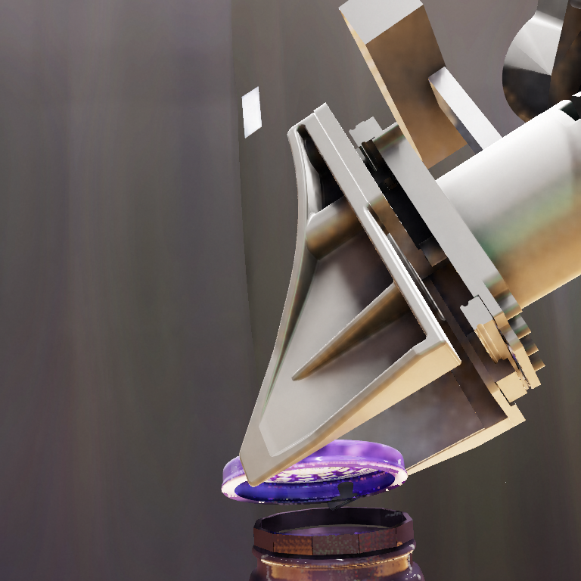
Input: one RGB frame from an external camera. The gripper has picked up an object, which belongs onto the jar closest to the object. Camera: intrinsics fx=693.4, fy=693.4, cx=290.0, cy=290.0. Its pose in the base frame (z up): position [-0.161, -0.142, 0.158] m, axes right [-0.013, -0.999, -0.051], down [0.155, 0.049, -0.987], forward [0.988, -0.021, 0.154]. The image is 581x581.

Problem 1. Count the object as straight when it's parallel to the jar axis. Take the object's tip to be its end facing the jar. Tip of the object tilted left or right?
Right
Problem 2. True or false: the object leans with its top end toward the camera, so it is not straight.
False
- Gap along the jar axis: 14 mm
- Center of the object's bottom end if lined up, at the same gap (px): (329, 481)
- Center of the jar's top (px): (331, 519)
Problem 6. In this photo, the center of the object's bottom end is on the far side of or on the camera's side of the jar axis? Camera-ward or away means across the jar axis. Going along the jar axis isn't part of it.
Camera's side
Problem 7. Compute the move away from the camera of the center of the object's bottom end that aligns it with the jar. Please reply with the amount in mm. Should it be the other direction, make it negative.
+15
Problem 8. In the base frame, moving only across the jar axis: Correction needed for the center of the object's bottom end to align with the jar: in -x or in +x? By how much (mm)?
+x, 14 mm
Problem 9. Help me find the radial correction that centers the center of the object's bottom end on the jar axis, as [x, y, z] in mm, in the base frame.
[14.4, -6.3, 0.0]
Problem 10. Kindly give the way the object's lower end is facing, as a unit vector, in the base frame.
[-0.32, -0.01, -0.95]
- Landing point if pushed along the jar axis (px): (316, 527)
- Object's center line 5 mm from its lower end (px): (313, 472)
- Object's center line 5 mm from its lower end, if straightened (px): (313, 472)
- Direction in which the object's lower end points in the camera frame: [0.06, 0.88, -0.46]
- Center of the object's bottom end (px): (314, 486)
